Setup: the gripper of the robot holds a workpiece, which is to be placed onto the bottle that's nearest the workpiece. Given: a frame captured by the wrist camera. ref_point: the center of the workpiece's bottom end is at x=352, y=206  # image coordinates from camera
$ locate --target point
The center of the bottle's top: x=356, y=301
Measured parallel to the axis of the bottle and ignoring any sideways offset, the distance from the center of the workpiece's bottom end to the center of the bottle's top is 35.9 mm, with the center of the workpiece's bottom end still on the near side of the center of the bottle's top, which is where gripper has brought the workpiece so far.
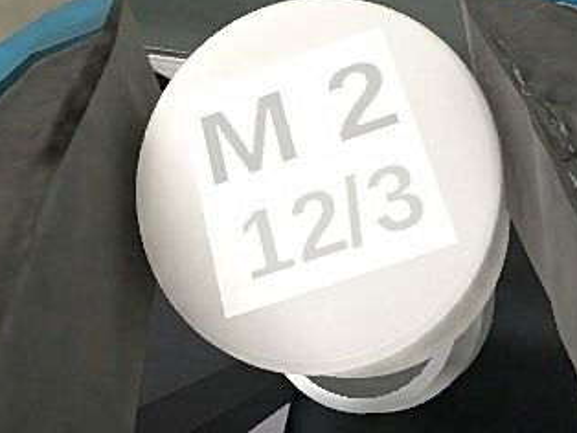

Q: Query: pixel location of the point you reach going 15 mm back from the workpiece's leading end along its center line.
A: x=330, y=185
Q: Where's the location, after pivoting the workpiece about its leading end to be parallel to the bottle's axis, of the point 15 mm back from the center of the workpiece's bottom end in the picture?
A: x=334, y=201
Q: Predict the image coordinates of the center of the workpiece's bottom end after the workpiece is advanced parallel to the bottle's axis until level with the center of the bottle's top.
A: x=378, y=215
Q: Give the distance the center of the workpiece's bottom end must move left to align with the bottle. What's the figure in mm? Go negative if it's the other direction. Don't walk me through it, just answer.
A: +4.3
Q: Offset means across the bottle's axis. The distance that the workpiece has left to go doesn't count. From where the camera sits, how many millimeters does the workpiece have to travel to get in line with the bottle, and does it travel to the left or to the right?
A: 4.3 mm, to the left
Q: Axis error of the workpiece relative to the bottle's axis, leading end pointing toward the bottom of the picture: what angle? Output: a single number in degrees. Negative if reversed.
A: +7
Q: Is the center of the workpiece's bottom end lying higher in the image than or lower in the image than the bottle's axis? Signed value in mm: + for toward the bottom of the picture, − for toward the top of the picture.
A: -14.5
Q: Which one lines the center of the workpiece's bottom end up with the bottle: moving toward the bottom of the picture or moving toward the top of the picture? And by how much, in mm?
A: 14.5 mm down
